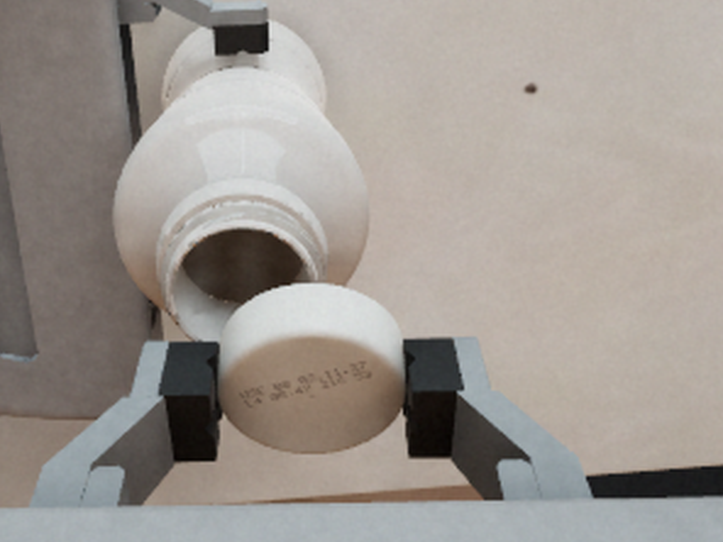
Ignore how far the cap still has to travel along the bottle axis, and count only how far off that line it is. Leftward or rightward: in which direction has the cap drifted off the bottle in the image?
Rightward

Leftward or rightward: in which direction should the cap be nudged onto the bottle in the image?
Leftward

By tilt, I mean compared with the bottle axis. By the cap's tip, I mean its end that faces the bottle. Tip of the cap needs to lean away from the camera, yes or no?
Yes

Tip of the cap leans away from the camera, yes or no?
No

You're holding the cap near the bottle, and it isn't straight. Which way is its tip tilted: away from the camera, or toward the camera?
toward

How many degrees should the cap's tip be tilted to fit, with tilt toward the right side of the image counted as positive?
-5°

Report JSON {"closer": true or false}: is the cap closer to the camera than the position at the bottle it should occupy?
{"closer": false}

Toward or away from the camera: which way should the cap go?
Toward the camera
